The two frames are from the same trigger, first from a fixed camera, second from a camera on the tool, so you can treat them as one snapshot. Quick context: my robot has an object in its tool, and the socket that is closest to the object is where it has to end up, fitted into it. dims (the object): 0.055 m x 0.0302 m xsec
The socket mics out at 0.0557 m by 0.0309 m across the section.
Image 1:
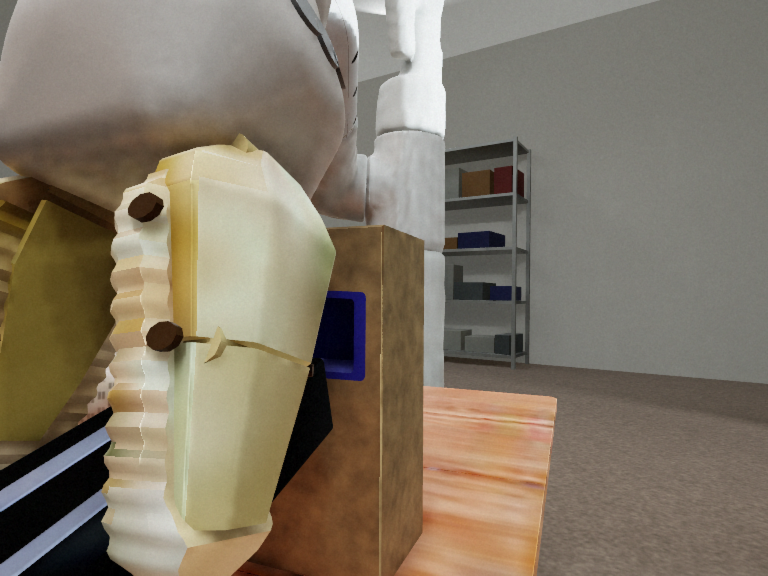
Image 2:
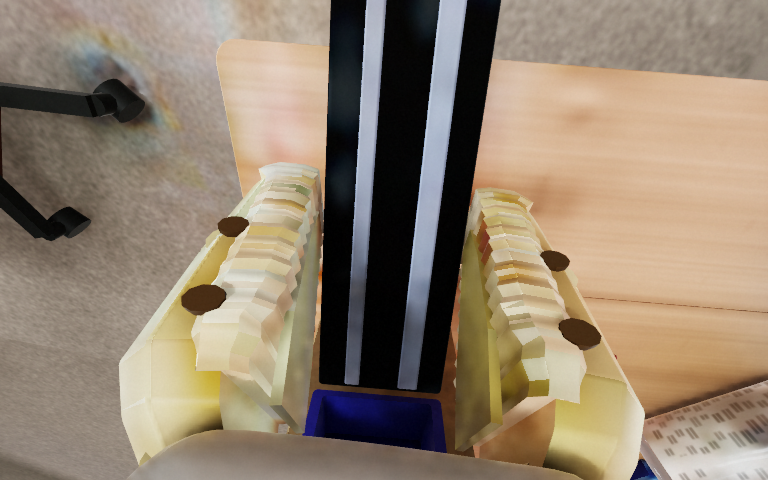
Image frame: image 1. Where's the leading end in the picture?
(268, 387)
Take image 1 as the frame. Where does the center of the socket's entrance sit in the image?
(295, 333)
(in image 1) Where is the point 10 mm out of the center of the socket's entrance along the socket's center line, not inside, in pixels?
(282, 334)
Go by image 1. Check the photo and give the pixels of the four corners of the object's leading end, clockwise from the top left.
(205, 349), (325, 356), (335, 428), (219, 414)
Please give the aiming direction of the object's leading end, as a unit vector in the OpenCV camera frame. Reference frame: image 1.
[0.35, -0.28, 0.89]
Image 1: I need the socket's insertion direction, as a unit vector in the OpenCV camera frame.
[0.37, 0.02, 0.93]
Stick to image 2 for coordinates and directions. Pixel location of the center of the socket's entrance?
(374, 432)
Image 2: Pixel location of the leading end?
(380, 368)
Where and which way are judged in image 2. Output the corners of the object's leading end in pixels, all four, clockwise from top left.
(330, 346), (432, 354), (440, 396), (317, 385)
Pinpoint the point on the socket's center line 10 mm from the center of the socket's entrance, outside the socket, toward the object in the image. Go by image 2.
(376, 420)
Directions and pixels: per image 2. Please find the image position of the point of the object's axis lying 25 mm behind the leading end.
(384, 323)
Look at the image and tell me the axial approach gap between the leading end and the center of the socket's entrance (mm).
19 mm
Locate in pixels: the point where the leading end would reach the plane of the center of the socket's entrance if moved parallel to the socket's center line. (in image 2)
(377, 390)
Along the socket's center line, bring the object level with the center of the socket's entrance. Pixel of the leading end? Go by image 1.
(294, 380)
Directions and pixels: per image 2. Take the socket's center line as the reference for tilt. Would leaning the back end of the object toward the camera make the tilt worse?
No
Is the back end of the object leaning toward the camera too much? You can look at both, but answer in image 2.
No
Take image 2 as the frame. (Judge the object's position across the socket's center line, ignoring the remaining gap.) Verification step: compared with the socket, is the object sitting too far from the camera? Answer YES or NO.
YES
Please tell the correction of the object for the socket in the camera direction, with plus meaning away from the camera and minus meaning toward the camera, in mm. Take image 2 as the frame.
-20 mm
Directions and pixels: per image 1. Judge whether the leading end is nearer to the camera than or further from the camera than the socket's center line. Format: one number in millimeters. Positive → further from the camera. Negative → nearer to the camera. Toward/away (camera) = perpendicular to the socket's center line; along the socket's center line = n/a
+5
